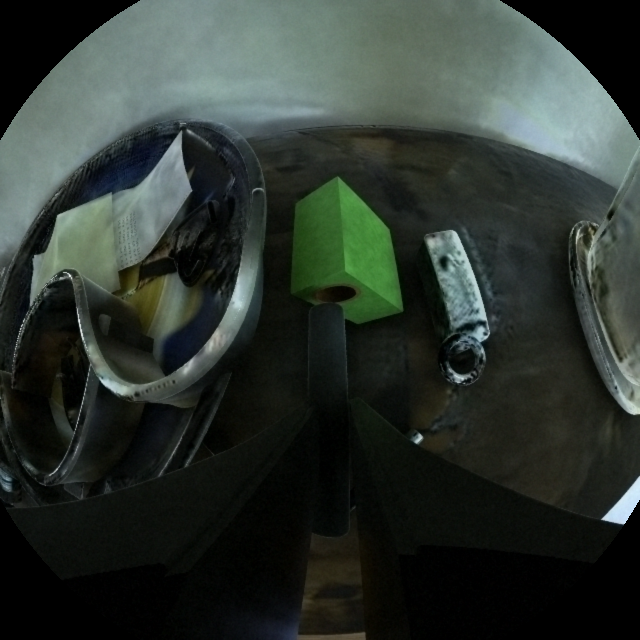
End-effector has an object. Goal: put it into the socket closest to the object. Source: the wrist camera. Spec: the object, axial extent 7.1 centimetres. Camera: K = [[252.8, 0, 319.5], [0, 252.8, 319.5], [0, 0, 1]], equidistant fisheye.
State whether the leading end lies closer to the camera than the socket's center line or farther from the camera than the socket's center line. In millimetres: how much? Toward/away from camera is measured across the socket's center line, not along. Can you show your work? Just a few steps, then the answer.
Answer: Leading end at [326, 307], socket at [336, 294]
Gap along the axis ≈ 5.8 mm
Pushed straight in, it lands at [325, 290]
Its miss has a component of 4.2 px closer to the camera
Scale that way ≈ 1.34 px/mm
Offset = 4.2 / 1.34 = 3.1 mm
=> closer, 3.1 mm
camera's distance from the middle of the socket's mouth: 8.6 cm
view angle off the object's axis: 67 deg
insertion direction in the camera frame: [-0.01, -0.94, 0.35]
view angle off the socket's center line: 64 deg
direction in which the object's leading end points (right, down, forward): [-0.01, -0.94, 0.35]
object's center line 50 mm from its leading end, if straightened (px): [328, 470]
